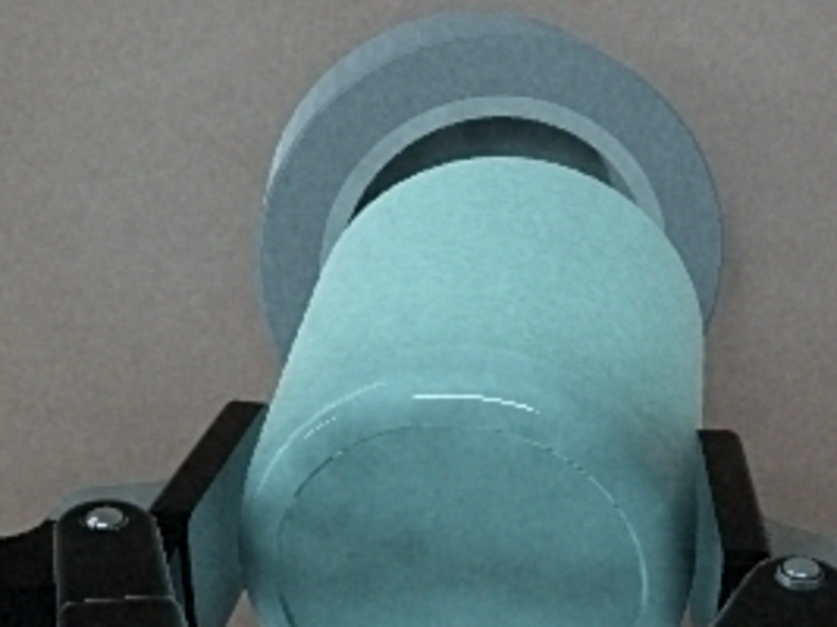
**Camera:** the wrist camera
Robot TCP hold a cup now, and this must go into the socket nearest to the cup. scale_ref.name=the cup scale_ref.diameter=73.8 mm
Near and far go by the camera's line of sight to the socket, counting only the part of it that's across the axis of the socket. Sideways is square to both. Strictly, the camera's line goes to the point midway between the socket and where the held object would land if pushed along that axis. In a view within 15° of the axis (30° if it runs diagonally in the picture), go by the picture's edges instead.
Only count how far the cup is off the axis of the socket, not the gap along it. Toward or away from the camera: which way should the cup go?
Away from the camera

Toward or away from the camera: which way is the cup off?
Toward the camera

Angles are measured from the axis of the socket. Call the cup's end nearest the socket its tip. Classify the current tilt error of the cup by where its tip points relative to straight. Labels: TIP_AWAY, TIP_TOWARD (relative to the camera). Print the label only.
TIP_AWAY

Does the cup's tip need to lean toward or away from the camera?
It needs to lean toward the camera.

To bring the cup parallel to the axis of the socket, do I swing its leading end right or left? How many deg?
Left, 12 degrees

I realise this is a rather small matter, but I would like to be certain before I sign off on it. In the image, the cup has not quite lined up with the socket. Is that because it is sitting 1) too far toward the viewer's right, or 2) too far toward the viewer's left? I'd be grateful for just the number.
2

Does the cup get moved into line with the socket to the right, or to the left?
right

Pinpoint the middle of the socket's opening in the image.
(497, 269)

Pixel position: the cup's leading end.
(505, 349)

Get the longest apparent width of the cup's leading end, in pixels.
392 px

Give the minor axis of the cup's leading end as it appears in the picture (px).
359 px

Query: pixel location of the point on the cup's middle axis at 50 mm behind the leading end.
(480, 475)

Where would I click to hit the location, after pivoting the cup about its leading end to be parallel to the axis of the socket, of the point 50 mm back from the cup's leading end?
(556, 477)
